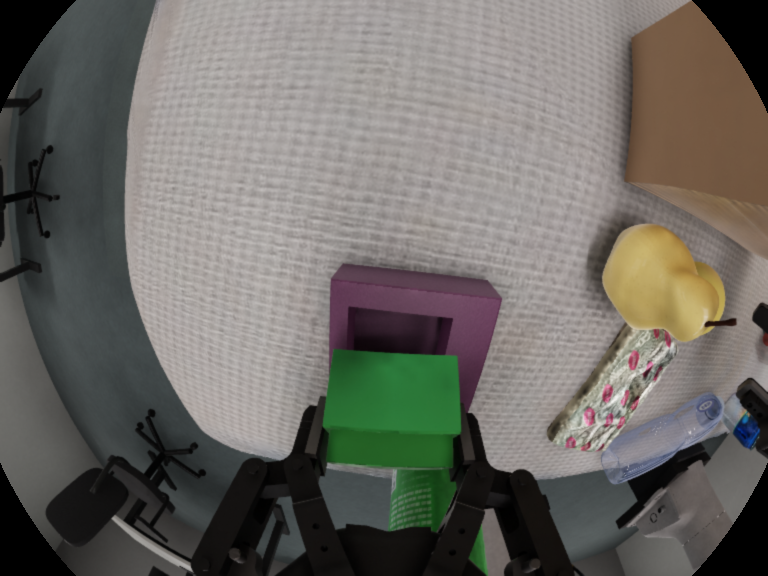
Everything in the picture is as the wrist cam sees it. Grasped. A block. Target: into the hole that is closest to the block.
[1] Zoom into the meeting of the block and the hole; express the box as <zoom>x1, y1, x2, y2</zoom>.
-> <zoom>290, 220, 560, 490</zoom>
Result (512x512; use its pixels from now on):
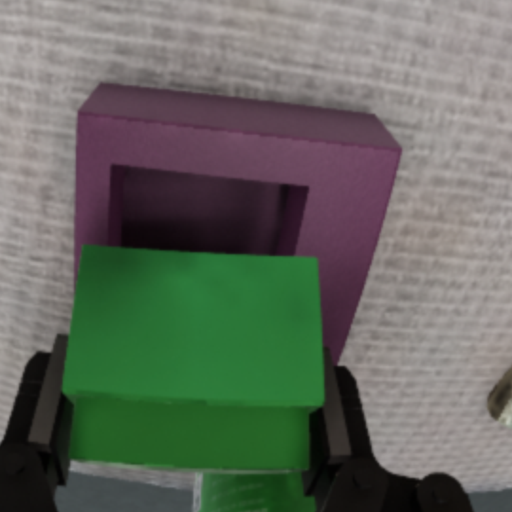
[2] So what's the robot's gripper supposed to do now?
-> Tilt the block's rear end 32° toward the camera, pivoting on its leading end. Shift the block 0.6 mm right. Then guide it straight in.
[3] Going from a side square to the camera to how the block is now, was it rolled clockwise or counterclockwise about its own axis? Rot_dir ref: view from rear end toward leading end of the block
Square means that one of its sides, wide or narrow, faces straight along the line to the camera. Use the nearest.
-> Clockwise
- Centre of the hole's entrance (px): [199, 256]
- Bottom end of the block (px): [194, 292]
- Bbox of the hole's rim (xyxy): [104, 163, 309, 332]
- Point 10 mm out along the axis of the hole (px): [198, 273]
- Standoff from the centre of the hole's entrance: 20.6 mm
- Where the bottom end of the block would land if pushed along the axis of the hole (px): [197, 256]
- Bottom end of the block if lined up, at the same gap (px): [197, 293]
